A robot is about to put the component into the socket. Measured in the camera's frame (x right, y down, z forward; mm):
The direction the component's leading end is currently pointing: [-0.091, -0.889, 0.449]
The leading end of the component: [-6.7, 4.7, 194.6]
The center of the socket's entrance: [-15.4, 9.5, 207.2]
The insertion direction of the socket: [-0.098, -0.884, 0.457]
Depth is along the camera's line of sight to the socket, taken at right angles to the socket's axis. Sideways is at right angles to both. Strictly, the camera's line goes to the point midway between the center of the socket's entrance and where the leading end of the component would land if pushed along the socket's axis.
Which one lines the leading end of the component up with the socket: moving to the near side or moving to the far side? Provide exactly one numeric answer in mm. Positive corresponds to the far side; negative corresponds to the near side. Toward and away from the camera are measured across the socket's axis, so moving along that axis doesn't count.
13.5
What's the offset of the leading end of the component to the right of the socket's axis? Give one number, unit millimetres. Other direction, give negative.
8.3
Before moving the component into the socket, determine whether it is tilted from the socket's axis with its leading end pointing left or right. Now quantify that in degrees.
0 degrees
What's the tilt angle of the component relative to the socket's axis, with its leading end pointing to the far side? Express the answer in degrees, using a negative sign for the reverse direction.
-1
